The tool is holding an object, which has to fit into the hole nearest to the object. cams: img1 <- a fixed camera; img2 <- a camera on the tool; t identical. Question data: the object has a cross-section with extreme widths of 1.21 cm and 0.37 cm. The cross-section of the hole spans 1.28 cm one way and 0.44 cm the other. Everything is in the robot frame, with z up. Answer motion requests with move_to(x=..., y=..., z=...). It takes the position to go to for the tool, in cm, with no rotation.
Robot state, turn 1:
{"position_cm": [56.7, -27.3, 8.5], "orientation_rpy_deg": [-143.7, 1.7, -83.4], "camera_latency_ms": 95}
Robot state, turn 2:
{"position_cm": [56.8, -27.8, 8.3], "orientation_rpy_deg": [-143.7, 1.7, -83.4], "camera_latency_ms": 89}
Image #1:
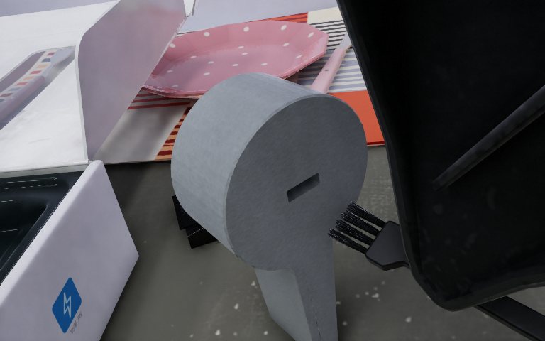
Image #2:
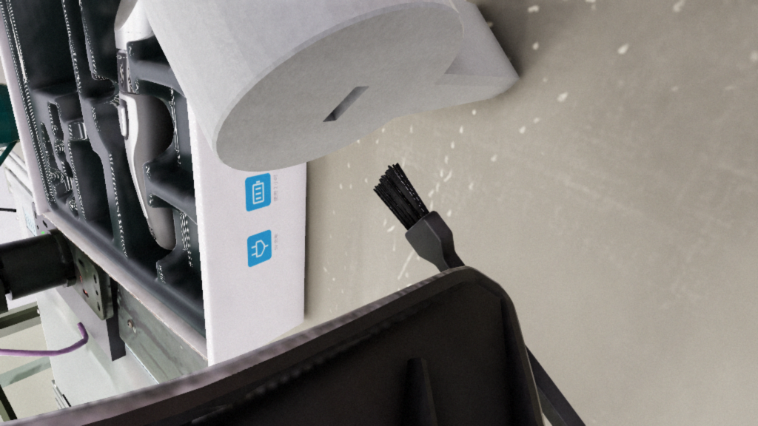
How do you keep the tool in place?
move_to(x=56.8, y=-27.8, z=8.3)
